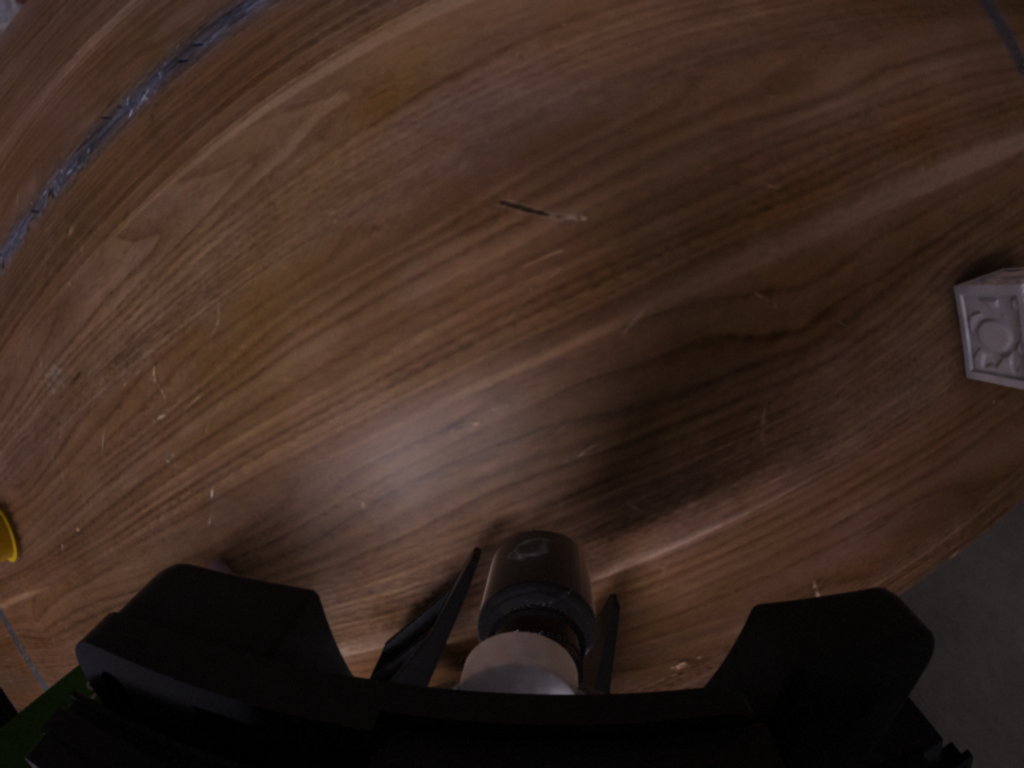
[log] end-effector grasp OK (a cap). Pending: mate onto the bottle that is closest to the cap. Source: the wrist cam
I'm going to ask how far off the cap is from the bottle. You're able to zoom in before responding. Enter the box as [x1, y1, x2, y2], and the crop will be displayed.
[400, 538, 630, 768]
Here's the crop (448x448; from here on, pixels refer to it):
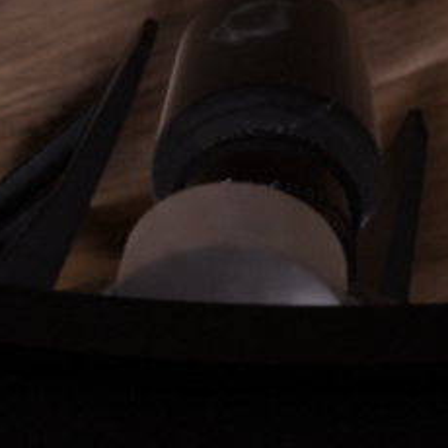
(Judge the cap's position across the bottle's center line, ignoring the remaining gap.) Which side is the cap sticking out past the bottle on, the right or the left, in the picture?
left
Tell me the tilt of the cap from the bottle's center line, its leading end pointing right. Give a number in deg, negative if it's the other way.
0
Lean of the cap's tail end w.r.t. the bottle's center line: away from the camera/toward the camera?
toward
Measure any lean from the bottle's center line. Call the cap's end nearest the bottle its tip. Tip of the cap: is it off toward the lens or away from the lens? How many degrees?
Away from the lens, 6°
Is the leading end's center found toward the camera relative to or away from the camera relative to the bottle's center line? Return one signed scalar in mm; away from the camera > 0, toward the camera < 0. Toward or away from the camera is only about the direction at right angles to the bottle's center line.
-4.1
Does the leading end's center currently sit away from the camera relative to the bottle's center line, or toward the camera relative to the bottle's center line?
toward
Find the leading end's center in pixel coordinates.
(233, 272)
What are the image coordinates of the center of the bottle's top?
(260, 276)
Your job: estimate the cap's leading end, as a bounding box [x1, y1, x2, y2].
[124, 181, 345, 352]
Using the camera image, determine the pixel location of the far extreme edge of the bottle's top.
(254, 340)
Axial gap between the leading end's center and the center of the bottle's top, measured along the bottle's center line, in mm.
4.0 mm
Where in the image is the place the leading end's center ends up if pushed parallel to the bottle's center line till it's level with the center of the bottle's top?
(235, 257)
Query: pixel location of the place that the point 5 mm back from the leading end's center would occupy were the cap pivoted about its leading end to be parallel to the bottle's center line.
(232, 291)
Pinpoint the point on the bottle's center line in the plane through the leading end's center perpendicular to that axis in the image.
(259, 291)
